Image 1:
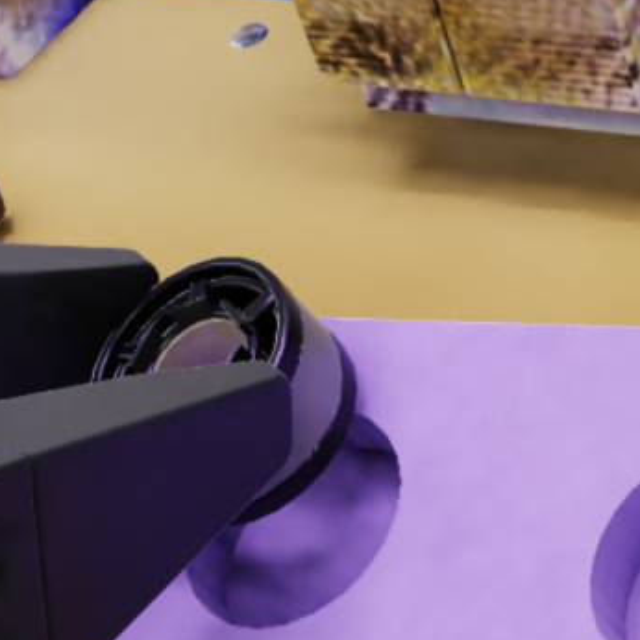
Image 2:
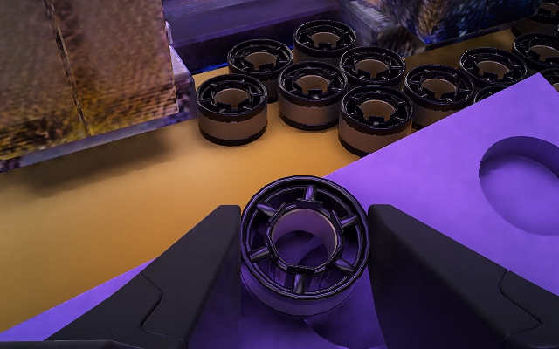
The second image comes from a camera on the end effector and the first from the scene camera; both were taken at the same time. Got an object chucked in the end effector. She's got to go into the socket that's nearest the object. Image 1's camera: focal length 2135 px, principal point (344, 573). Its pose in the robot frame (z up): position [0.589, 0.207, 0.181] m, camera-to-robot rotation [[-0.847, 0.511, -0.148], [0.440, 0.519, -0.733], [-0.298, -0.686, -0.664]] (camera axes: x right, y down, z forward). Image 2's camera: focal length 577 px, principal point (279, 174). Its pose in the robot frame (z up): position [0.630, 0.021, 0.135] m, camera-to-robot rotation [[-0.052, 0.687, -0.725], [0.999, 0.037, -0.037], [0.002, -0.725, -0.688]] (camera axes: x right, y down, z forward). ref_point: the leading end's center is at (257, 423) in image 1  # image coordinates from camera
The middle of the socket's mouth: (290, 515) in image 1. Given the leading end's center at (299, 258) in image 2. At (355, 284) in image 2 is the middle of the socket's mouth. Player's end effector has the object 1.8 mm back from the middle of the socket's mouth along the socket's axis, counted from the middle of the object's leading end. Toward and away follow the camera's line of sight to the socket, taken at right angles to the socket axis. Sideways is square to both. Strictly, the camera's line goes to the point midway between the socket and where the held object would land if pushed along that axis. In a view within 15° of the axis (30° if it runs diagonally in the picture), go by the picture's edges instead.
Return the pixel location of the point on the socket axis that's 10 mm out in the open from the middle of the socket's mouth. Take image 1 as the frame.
(240, 468)
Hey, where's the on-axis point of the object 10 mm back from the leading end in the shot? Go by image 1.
(205, 376)
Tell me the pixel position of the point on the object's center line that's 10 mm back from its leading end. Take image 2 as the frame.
(303, 241)
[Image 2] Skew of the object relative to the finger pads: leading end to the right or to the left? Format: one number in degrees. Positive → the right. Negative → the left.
0
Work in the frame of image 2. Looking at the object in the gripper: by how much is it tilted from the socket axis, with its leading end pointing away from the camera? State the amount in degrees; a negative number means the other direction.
1
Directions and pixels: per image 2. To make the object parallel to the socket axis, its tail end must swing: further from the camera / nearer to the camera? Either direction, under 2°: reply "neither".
neither
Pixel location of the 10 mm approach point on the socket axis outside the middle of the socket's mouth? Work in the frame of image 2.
(364, 267)
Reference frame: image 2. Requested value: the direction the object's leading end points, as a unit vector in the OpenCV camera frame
[-0.05, 0.47, 0.88]
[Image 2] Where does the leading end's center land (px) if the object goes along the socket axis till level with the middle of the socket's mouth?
(298, 261)
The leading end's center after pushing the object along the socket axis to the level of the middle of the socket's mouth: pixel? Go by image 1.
(265, 432)
